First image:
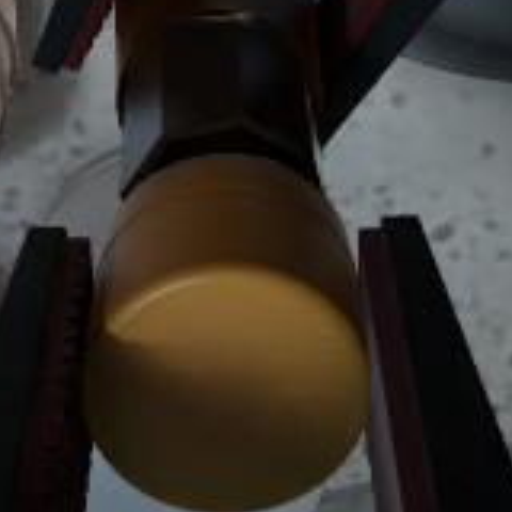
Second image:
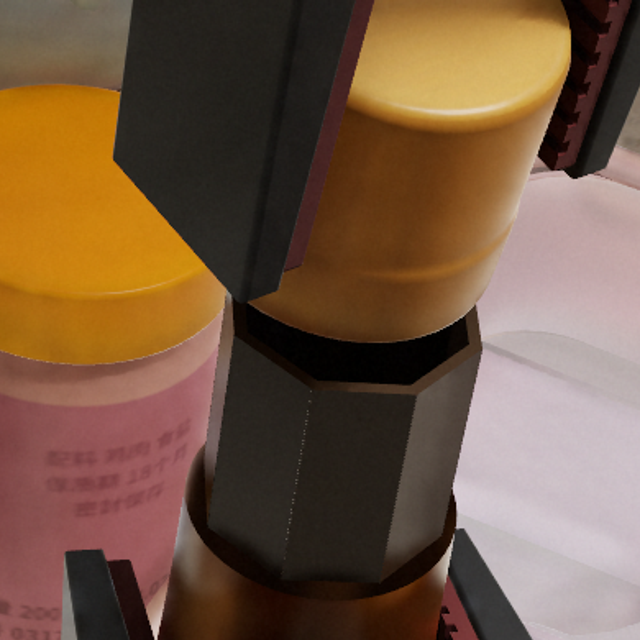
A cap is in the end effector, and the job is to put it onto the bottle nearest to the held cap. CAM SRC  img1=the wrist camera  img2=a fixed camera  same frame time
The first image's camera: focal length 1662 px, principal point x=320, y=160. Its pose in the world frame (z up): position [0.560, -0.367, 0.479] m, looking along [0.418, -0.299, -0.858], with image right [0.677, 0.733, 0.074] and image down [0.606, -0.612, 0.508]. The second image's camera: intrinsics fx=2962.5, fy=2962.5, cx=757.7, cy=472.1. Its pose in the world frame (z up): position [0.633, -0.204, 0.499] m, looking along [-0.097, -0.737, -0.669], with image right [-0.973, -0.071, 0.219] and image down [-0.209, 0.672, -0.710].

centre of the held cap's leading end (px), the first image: x=226, y=266
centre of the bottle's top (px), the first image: x=225, y=209
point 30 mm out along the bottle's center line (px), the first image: x=232, y=344
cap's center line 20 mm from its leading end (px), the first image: x=227, y=343
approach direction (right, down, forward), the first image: [-0.07, -0.51, 0.86]
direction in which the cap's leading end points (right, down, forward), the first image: [-0.05, -0.41, 0.91]
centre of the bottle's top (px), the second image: x=355, y=305
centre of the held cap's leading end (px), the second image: x=342, y=230
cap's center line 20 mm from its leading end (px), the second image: x=383, y=91
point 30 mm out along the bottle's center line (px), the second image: x=394, y=82
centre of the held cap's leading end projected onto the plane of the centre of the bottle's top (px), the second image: x=333, y=282
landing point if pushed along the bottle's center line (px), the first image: x=225, y=235
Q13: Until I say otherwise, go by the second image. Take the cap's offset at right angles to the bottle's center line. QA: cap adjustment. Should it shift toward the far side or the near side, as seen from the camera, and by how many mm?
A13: Near side, 3.1 mm
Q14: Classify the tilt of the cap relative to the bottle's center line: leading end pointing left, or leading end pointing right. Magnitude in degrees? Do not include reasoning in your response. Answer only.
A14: 5 deg left
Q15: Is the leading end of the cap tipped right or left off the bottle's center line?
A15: left
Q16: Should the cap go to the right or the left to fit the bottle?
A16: It should go to the right.
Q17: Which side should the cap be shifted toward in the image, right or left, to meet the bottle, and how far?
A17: Right, 2.7 mm
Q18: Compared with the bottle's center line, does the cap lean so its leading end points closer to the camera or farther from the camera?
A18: farther
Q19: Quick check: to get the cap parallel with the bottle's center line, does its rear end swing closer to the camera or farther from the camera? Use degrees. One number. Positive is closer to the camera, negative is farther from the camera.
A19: -4
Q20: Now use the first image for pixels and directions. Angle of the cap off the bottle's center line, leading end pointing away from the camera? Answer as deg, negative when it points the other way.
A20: 6
